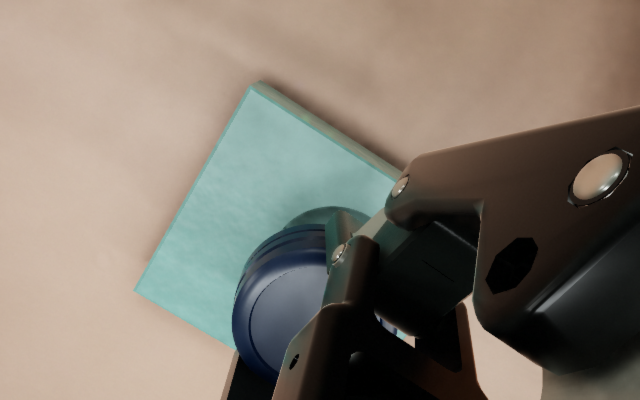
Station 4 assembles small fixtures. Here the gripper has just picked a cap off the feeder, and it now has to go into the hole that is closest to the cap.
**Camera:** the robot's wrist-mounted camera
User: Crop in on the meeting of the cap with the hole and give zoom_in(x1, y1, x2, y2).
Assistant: zoom_in(150, 120, 430, 400)
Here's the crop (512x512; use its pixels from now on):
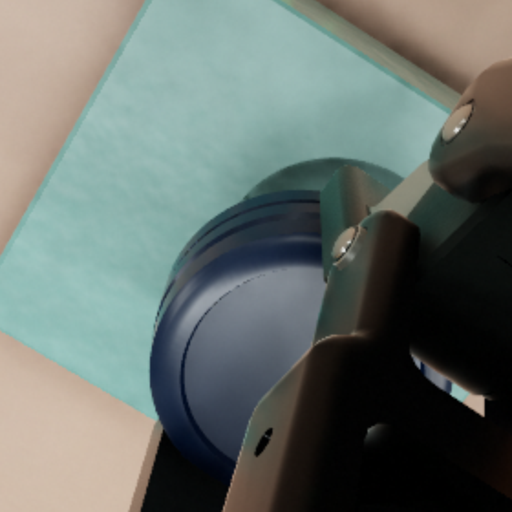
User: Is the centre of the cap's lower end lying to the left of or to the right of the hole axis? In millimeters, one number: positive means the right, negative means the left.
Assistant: -5
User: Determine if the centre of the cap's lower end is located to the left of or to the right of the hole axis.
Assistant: left
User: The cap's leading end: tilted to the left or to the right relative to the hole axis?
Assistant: left
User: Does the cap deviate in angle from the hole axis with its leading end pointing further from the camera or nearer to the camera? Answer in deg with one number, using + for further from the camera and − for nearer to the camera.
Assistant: 3
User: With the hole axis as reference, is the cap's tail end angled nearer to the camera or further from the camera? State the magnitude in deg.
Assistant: 3° nearer
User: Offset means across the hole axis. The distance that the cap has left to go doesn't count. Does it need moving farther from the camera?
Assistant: Yes.
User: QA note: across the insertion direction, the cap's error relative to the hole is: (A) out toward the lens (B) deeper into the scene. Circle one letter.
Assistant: A
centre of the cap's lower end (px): [298, 316]
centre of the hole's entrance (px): [336, 268]
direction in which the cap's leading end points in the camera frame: [-0.05, -0.29, 0.96]
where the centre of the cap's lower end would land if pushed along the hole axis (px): [314, 240]
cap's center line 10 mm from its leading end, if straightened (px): [291, 348]
